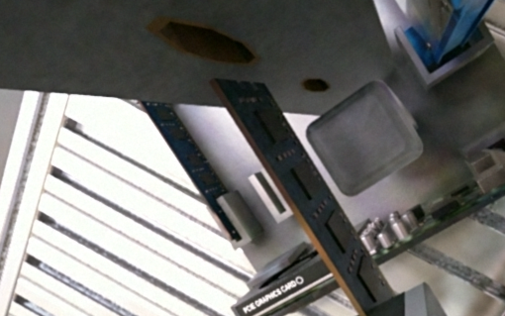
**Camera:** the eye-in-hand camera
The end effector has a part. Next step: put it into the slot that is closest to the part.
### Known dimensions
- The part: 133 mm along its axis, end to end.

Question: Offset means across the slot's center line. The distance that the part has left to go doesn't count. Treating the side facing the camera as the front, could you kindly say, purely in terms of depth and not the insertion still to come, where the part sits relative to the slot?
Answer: Behind it

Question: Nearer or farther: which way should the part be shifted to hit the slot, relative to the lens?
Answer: Nearer

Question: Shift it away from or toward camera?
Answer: Toward

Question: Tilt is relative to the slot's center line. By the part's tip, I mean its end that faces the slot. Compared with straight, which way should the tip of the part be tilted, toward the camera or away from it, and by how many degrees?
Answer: Away from the camera, 5°

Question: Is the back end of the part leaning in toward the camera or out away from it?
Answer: away

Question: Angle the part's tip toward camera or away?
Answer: away
